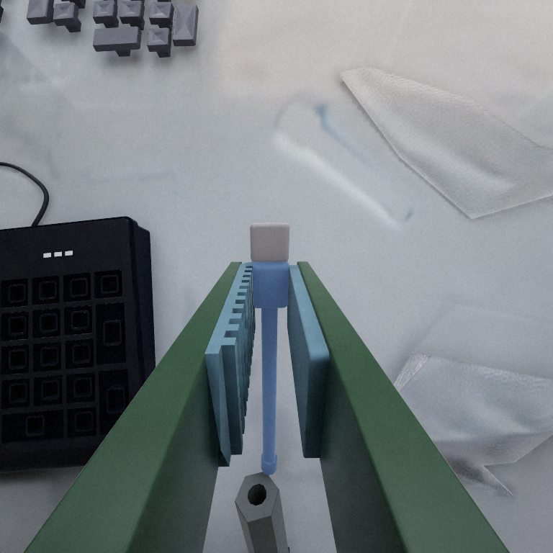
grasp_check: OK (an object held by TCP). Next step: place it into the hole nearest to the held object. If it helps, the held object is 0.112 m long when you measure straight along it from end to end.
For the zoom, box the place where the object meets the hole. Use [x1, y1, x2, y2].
[220, 390, 340, 510]
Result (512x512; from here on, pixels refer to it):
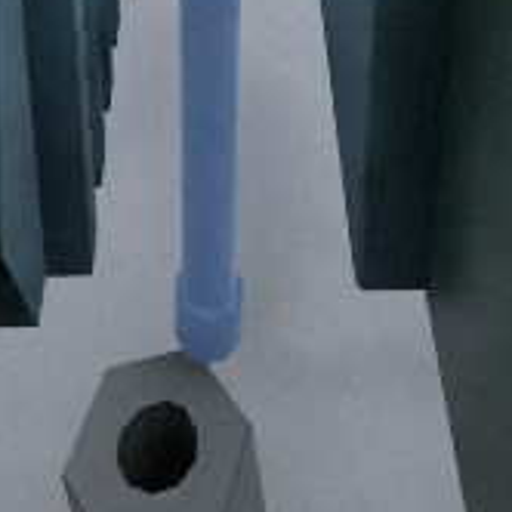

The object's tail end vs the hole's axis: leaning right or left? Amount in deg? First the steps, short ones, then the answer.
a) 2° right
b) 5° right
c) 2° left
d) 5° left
Leading end at (209, 332)
30 mm back along its center line: (205, 137)
If it were straight, that would be at (176, 136)
The difference has a component of 28.3 px right
At about 10.44 px/mm, that's 28.3 / 10.44 = 2.7 mm
Its tail end leans asin(2.7 / 30) = 5° that way, so its leading end points left
So: b

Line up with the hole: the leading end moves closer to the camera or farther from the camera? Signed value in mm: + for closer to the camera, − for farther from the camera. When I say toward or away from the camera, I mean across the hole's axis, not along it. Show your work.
Leading end at (209, 332), hole at (157, 447)
Gap along the axis ≈ 0.9 mm
Pushed straight in, it lands at (210, 338)
Its miss has a component of 85.4 px farther from the camera
Scale that way ≈ 10.73 px/mm
Offset = 85.4 / 10.73 = 8.0 mm
So: 8.0

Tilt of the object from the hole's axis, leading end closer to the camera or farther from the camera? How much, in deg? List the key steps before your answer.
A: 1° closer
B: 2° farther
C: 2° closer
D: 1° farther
If it were straight, the object would be seen about 31° from end-on
It's seen about 30° from end-on
Its tail end leans 31 - 30 = 1° closer to the camera, so its leading end points farther from the camera
So: D

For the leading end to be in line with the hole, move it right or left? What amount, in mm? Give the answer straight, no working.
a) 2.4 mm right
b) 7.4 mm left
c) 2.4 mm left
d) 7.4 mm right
b
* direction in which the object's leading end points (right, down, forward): [0.00, 0.93, 0.37]
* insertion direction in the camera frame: [0.10, 0.93, 0.36]
